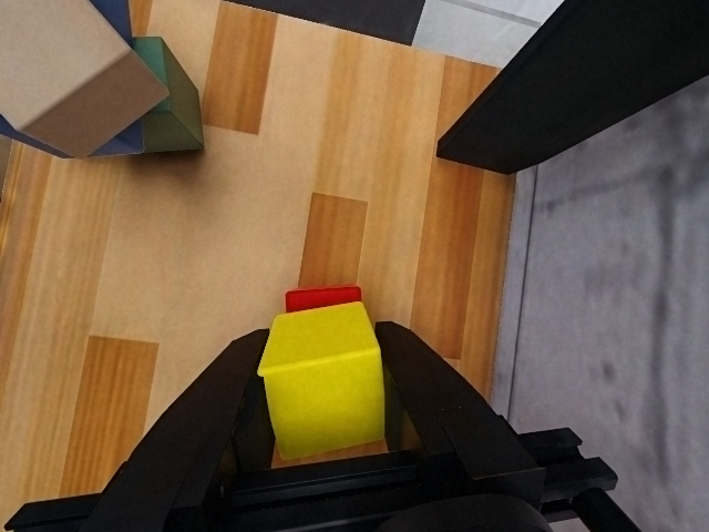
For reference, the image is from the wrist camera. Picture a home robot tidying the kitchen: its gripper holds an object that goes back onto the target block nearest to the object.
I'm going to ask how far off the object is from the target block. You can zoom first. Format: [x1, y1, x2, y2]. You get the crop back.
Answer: [220, 230, 400, 410]
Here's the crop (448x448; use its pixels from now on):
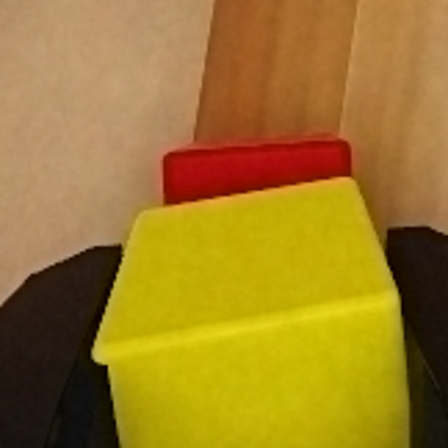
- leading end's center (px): [262, 281]
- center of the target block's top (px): [262, 239]
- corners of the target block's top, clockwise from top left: [160, 152], [350, 139], [363, 324], [171, 344]
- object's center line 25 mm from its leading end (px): [269, 413]
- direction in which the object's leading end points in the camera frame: [-0.13, -0.28, 0.95]
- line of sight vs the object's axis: 33 degrees
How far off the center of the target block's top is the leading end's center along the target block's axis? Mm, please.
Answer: Can't tell exactly when looking along the axis: roughly 5 to 16 mm. A side view would settle it.
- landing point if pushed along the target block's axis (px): [263, 268]
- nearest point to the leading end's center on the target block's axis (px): [262, 250]
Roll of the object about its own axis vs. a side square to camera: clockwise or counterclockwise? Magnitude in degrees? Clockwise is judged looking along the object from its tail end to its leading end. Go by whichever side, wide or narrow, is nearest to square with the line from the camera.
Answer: counterclockwise, 6 degrees
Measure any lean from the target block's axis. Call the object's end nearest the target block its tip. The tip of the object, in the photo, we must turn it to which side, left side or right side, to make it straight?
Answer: right
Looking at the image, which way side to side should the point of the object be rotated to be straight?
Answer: Right
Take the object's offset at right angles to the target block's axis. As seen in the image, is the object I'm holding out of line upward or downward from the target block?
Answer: downward
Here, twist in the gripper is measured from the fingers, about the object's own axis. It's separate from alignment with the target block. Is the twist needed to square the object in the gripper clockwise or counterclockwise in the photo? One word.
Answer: clockwise
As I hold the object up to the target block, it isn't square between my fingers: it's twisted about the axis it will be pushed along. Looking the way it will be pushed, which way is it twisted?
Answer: Counterclockwise
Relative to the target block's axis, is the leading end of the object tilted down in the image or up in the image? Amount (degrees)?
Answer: up, 18 degrees
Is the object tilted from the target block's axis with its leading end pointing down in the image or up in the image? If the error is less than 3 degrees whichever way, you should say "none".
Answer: up
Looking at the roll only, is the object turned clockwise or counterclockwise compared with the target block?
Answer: counterclockwise
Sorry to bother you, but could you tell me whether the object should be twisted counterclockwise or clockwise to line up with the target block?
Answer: Clockwise
